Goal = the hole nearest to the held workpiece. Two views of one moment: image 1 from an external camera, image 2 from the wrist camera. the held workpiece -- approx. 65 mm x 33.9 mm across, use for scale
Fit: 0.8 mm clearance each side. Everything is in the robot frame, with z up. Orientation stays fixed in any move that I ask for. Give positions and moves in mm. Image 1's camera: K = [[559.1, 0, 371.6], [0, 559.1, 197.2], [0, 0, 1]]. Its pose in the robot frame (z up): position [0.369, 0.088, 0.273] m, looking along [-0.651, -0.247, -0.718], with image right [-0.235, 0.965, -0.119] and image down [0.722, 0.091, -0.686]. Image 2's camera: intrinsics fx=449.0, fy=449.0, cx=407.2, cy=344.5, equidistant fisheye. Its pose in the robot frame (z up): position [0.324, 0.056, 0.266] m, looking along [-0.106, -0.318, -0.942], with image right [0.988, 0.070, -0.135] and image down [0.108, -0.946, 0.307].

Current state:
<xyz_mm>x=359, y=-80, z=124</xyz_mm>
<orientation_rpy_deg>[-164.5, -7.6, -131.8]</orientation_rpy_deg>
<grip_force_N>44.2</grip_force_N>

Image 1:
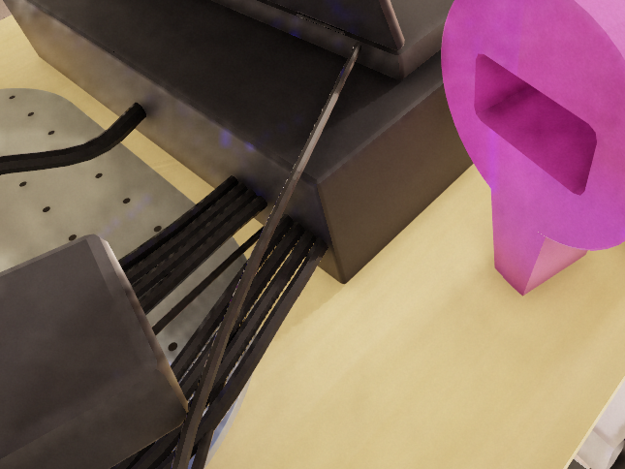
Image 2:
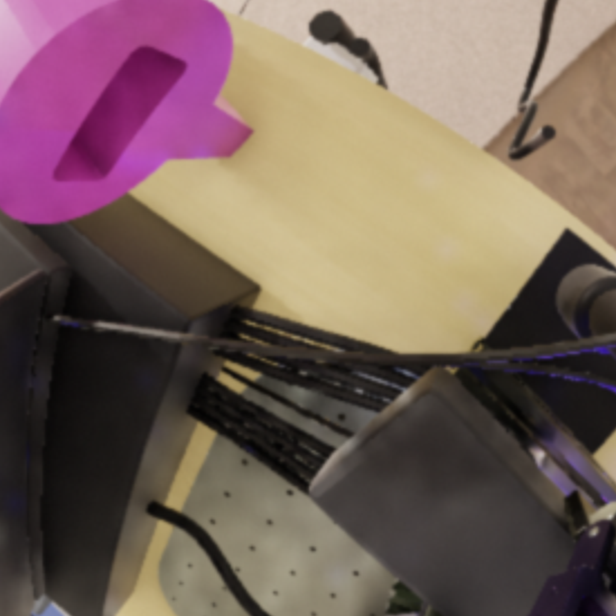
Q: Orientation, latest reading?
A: [-164.5, -7.6, -131.8]
